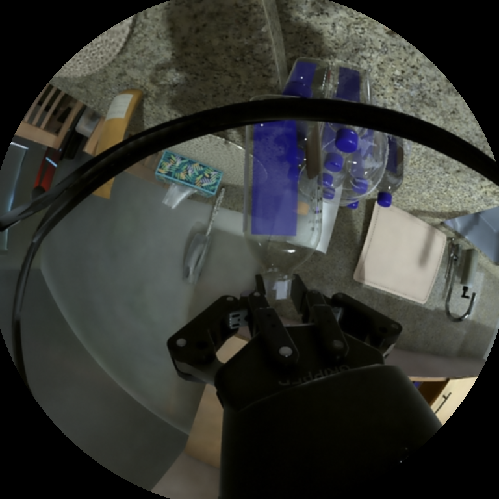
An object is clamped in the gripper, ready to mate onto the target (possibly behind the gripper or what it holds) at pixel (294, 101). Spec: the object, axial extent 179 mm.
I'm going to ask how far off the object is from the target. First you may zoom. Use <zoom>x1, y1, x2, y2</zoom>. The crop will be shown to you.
<zoom>200, 60, 340, 200</zoom>
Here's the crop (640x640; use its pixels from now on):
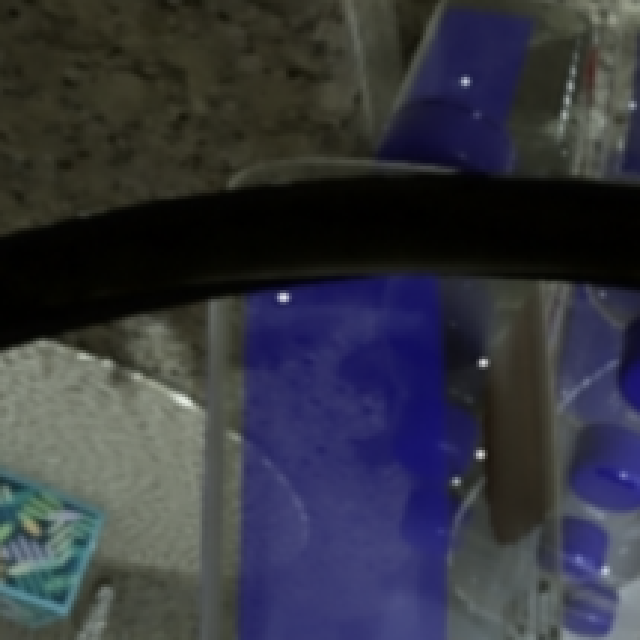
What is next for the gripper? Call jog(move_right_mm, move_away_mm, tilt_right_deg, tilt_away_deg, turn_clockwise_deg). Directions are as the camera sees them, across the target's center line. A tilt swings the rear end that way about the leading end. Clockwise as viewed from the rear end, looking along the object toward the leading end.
jog(10.6, -0.5, -17, -6, 0)
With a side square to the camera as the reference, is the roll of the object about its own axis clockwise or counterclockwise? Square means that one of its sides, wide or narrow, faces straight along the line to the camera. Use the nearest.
Clockwise
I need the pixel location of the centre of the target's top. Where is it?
(433, 190)
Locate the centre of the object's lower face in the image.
(367, 230)
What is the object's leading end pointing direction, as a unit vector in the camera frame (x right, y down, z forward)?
[0.03, -0.99, -0.15]
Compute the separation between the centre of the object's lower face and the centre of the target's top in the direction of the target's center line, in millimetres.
19.6
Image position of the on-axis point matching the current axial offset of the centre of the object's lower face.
(415, 244)
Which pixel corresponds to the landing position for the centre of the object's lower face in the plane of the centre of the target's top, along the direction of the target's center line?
(388, 176)
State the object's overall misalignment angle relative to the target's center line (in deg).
18
